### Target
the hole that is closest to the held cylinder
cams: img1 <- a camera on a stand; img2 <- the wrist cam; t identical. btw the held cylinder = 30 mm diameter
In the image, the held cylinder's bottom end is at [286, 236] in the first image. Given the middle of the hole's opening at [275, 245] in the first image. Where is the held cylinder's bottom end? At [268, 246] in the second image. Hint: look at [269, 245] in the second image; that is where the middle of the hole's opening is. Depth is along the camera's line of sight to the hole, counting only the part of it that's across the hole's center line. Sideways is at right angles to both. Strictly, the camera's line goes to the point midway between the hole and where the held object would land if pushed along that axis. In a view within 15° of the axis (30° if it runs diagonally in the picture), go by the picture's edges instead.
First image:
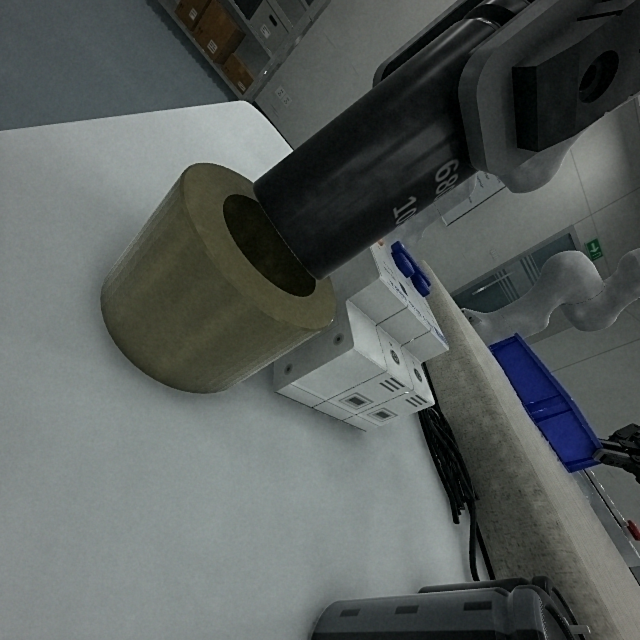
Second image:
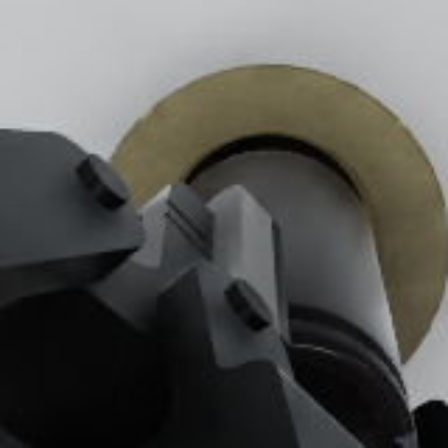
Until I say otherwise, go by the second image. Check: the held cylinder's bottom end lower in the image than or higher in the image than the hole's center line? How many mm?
Higher, 0.1 mm

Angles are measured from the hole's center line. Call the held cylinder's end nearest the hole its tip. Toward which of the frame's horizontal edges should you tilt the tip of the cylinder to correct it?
Toward the bottom edge

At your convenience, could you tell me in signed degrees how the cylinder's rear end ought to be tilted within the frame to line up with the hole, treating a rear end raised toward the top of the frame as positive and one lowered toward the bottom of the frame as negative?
+18°

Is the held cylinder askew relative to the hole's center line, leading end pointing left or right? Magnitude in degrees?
Left, 1°
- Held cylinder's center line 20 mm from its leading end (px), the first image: [348, 190]
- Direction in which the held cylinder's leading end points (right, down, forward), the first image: [-0.82, 0.55, 0.15]
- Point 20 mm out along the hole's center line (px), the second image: [270, 253]
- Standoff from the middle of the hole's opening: 4.3 mm
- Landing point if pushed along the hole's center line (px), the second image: [268, 245]
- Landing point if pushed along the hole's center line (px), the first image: [275, 246]
